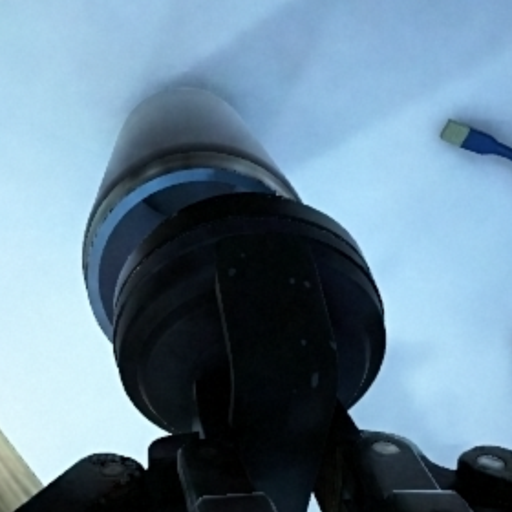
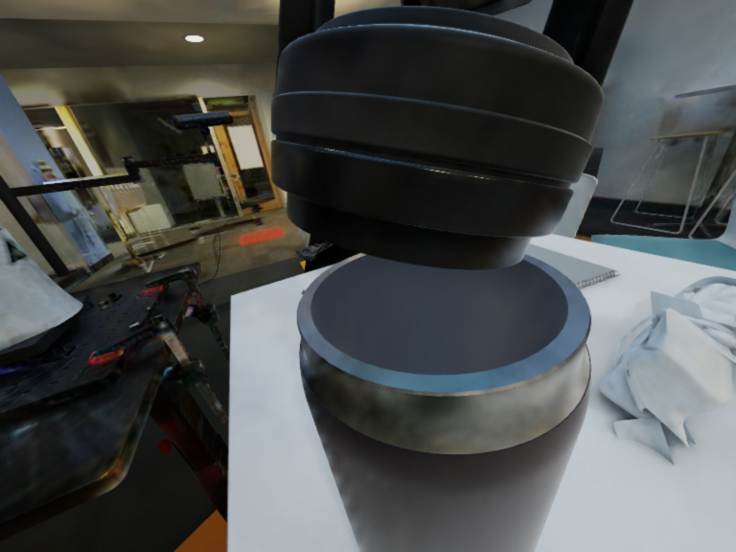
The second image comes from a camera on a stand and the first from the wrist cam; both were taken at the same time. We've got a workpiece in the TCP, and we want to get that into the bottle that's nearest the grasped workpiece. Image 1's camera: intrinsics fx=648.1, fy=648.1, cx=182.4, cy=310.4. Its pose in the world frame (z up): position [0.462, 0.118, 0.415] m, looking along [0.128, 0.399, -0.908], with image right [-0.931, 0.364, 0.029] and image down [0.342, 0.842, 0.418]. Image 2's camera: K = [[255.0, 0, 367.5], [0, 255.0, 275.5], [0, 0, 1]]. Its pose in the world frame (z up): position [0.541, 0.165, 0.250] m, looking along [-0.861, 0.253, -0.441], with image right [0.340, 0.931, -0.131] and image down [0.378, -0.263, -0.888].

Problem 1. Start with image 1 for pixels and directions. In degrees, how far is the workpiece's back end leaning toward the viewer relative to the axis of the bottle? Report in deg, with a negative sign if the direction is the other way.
-15.9
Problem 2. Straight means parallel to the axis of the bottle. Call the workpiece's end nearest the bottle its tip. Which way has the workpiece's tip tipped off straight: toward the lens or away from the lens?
Toward the lens, by 15.9°.
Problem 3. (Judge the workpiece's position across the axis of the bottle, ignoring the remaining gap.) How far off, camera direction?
2.3 mm too close to the camera.
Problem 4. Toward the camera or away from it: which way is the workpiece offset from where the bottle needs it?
Toward
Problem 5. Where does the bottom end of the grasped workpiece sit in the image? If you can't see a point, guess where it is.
(238, 289)
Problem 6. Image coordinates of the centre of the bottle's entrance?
(202, 282)
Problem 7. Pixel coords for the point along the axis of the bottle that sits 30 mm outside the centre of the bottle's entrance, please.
(207, 321)
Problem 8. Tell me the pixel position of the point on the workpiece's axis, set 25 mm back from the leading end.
(248, 344)
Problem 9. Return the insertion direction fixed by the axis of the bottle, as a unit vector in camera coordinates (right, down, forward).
[-0.03, -0.42, 0.91]
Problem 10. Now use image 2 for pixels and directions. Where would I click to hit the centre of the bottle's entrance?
(424, 283)
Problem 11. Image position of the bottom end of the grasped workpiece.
(402, 222)
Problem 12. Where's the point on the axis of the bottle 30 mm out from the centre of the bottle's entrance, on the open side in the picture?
(421, 180)
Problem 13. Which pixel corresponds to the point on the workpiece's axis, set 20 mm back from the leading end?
(417, 152)
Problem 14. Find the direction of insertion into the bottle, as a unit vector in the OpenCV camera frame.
[0.13, 0.89, 0.44]
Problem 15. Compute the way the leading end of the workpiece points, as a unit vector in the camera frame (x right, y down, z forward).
[-0.15, 0.89, 0.43]
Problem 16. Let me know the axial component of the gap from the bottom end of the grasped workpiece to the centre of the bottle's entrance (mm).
17.0
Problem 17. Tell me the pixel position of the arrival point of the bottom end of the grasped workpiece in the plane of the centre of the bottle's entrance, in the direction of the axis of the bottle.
(405, 270)
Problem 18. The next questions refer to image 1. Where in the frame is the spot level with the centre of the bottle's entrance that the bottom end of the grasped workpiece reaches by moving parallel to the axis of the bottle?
(233, 269)
